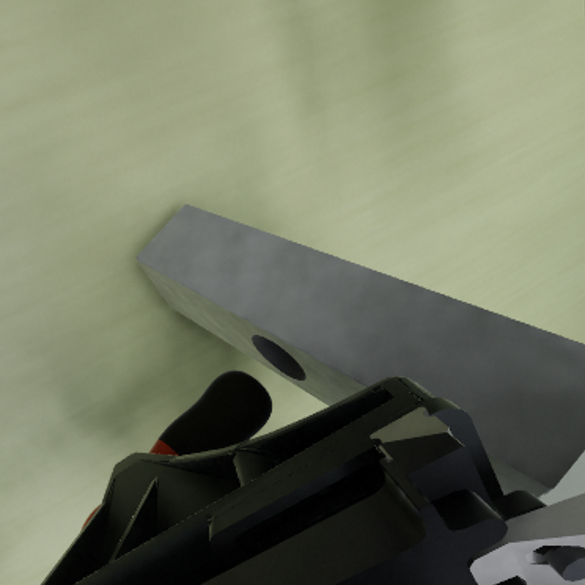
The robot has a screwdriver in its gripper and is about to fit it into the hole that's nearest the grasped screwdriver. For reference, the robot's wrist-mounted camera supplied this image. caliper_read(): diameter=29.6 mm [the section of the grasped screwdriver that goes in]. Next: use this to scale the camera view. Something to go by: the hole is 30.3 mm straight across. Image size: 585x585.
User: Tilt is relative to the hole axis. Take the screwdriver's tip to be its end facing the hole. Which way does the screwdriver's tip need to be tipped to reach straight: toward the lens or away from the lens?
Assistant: Toward the lens, by 10.4°.

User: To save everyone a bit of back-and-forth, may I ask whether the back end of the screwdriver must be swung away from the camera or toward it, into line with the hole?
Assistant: Away

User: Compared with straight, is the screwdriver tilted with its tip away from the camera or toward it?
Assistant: It's tilted with its tip away from the camera.
